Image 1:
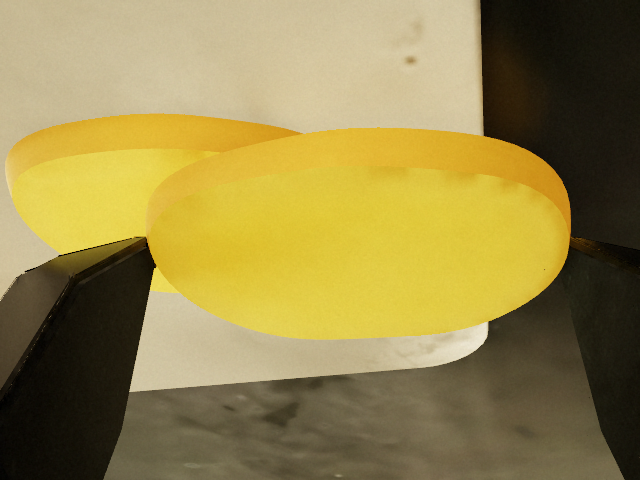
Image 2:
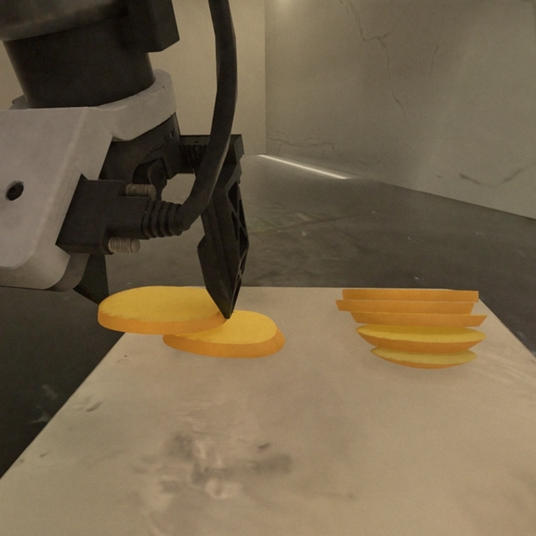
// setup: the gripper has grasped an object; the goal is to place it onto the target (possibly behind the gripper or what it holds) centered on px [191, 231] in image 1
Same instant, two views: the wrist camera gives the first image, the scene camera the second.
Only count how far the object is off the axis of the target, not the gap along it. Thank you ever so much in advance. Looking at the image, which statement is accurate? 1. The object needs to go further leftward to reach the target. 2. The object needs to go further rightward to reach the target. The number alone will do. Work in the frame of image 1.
1
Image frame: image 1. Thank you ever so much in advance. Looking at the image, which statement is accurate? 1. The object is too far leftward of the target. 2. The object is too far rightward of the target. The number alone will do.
2
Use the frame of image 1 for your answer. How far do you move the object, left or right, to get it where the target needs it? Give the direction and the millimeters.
30 mm left
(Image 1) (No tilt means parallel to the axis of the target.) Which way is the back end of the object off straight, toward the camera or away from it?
Toward the camera, by 2°.
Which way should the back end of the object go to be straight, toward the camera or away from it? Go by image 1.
Away from the camera, by 2°.
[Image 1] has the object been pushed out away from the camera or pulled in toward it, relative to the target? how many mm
pulled in toward the camera, 8 mm
